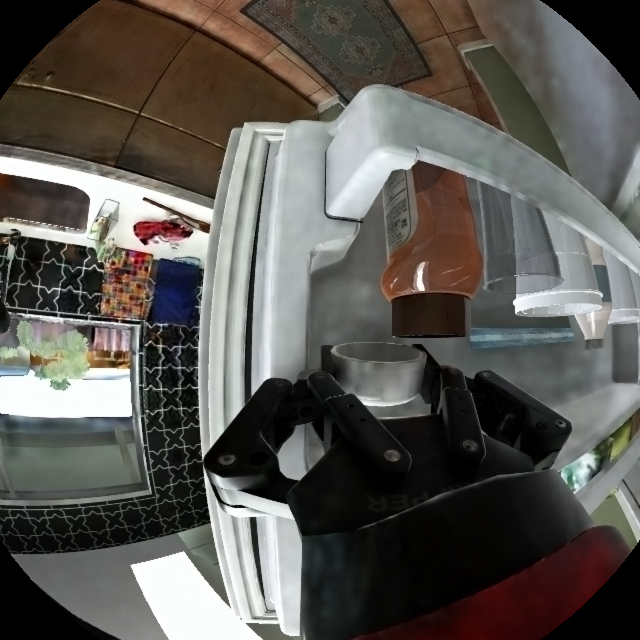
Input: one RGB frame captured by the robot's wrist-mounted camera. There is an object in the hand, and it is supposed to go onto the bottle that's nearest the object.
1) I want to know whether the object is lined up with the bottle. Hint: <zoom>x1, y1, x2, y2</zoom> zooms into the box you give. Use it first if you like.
<zoom>210, 160, 550, 500</zoom>
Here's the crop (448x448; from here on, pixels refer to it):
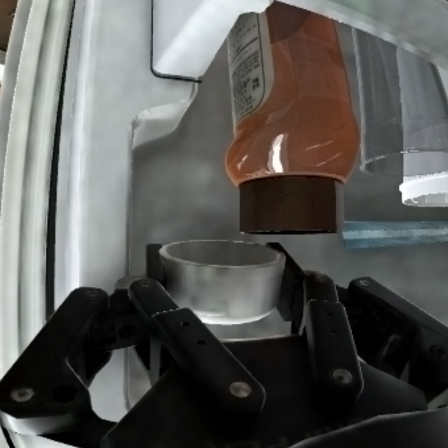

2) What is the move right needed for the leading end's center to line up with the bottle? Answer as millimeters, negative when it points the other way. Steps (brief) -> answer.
Leading end at (222, 251), bottle at (291, 233)
Gap along the axis ≈ 7.9 mm
Pushed straight on, it lands at (222, 232)
Its miss has a component of 68.6 px left
Scale that way ≈ 2.27 px/mm
Offset = 68.6 / 2.27 = 30.2 mm
=> +30.2

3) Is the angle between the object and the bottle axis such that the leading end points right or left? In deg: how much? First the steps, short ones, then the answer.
Leading end at (222, 251)
20 mm back along its center line: (219, 295)
If it were straight, that would be at (221, 297)
The difference has a component of 2.7 px left
At about 2.28 px/mm, that's 2.7 / 2.28 = 1.2 mm
Its rear end leans asin(1.2 / 20) = 3° that way, so its leading end points right
=> Right, 3°

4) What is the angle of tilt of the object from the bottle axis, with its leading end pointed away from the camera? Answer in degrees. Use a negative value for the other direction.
-11
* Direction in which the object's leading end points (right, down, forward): [0.02, -0.99, -0.10]
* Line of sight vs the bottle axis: 88°
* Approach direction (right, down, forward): [0.02, -1.00, 0.09]
